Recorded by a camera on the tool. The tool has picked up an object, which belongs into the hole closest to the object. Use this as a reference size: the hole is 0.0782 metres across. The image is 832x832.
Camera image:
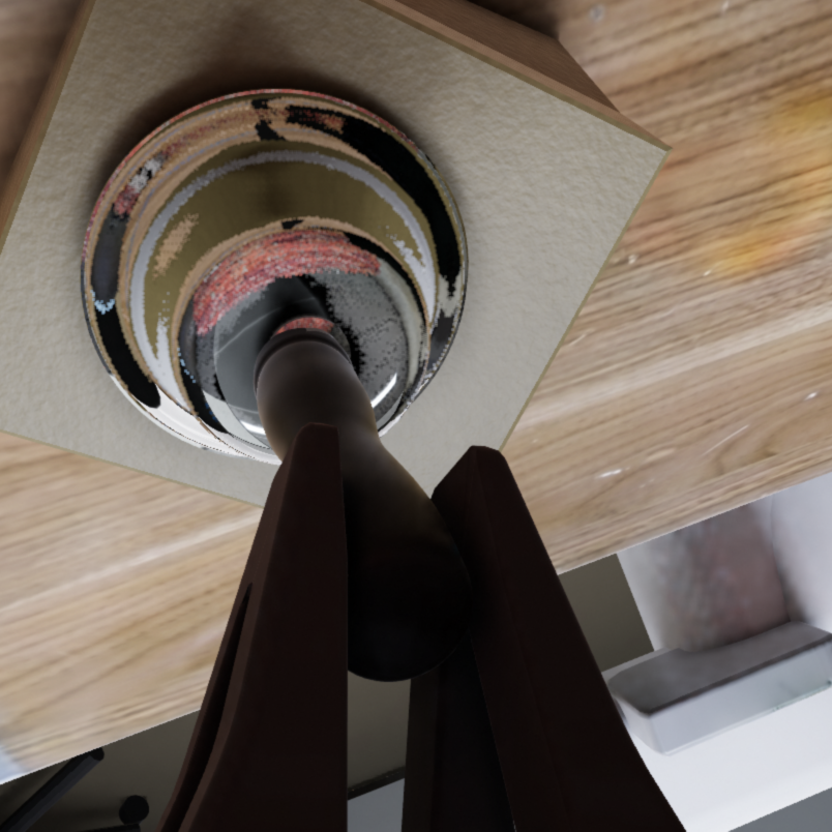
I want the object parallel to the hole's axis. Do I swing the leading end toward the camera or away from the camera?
Toward
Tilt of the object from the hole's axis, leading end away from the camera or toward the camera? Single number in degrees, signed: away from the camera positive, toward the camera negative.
+8
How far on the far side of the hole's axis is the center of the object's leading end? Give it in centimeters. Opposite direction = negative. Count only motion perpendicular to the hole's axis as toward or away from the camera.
-0.4
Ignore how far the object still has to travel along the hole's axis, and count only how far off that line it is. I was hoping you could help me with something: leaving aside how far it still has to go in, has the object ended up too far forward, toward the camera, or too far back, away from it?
forward
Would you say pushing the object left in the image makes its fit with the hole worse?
Yes
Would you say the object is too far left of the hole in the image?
Yes
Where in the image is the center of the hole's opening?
[288, 277]
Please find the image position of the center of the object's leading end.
[281, 280]
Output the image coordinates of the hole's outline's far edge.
[310, 434]
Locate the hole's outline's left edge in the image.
[98, 303]
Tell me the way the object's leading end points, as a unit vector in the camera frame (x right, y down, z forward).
[-0.23, -0.26, 0.94]
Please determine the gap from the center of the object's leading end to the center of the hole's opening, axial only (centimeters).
1.1
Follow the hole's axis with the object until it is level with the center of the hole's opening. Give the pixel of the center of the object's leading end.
[279, 261]
